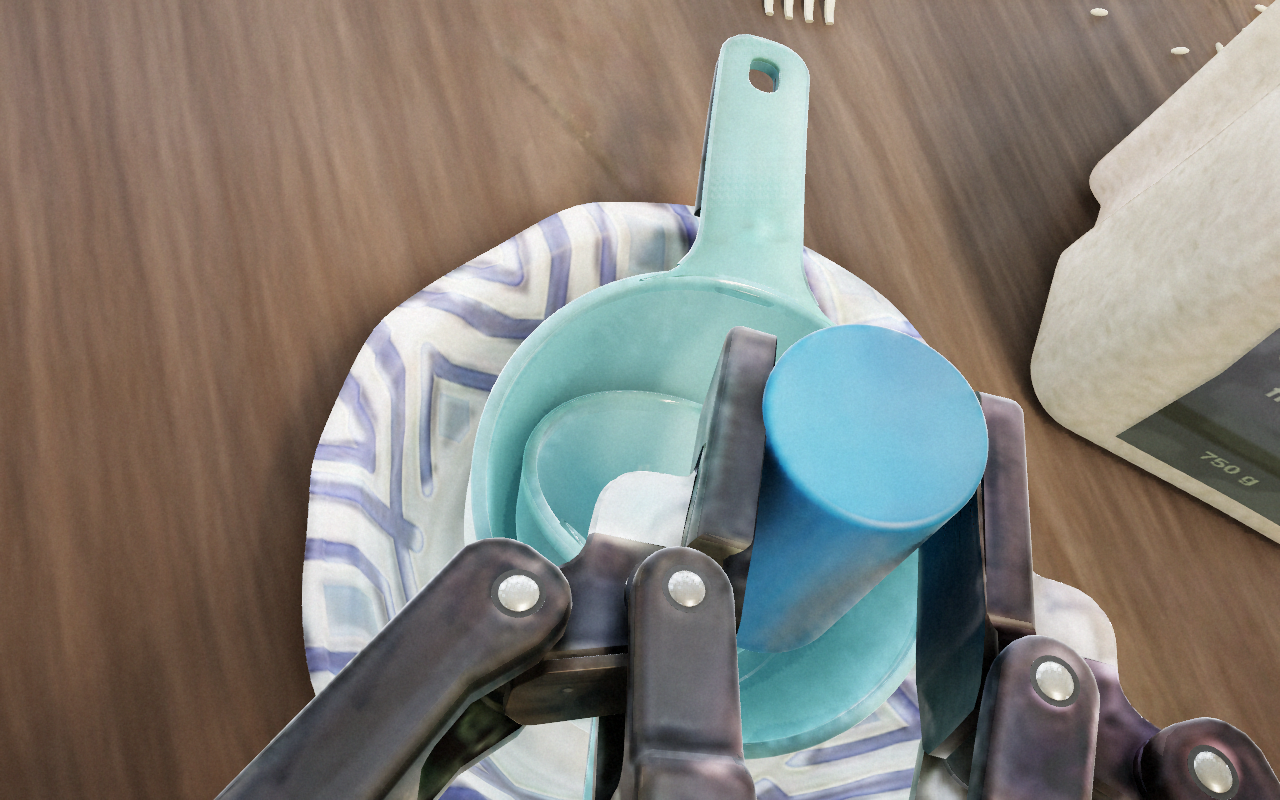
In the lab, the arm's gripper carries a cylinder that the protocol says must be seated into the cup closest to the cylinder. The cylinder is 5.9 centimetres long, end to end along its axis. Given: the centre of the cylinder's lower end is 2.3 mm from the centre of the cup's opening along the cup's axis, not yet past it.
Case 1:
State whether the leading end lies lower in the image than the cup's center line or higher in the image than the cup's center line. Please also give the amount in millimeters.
Lower, 14.1 mm
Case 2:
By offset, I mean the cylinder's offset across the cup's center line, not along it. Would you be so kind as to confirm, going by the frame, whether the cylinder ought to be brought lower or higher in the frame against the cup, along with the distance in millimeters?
Higher, 14.1 mm
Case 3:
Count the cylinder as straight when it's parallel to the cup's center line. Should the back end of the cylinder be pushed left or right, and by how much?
Right, 5°
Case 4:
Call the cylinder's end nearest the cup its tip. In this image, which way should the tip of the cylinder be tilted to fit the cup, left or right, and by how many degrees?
Left, 5 degrees
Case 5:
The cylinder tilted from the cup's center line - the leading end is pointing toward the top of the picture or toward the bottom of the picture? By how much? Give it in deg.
Down, 5 degrees
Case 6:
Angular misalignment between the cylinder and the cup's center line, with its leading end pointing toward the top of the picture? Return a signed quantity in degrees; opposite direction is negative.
-5
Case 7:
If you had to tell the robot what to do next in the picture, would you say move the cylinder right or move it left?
I'd say move it left.
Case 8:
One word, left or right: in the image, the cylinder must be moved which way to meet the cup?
left
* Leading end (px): (761,569)
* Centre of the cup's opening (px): (725,493)
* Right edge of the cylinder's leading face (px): (845,572)
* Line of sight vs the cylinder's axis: 25 degrees
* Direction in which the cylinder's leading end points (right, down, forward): [-0.17, 0.46, 0.87]
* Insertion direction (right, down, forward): [-0.26, 0.38, 0.89]
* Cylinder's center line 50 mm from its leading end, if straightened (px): (892,479)
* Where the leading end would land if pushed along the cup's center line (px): (756,572)
